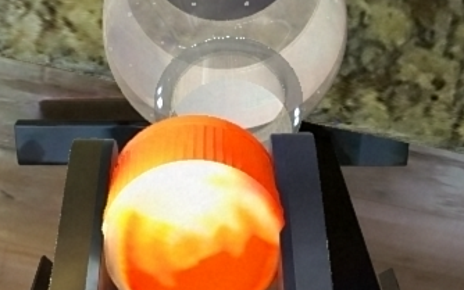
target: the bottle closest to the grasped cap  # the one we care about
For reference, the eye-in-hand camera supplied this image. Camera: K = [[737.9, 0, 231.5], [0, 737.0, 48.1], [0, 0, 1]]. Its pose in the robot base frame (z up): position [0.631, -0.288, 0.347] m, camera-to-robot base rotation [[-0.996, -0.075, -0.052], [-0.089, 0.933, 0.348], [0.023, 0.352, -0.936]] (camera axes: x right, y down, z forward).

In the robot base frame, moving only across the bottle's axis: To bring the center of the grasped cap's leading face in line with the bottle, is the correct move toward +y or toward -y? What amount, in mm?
0.3 mm -y

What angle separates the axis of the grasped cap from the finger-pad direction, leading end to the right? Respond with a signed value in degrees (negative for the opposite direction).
-1

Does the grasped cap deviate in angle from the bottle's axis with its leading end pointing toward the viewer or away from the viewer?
away

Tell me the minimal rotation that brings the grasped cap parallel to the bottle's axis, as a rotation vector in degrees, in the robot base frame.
[-2, 1, 0]

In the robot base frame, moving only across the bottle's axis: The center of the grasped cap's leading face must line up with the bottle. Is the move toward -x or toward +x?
-x

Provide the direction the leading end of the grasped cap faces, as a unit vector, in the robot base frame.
[0.02, 0.04, -1.00]

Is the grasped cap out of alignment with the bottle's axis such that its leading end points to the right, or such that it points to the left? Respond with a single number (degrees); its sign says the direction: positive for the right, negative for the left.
-1
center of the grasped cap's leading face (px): [194, 192]
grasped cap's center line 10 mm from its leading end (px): [194, 223]
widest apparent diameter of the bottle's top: 152 px
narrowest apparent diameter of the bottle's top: 136 px
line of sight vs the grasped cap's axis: 29°
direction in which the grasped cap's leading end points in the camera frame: [-0.05, -0.31, 0.95]
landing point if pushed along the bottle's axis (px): [198, 107]
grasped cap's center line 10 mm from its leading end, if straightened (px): [193, 225]
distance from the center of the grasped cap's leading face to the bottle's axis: 6.6 mm
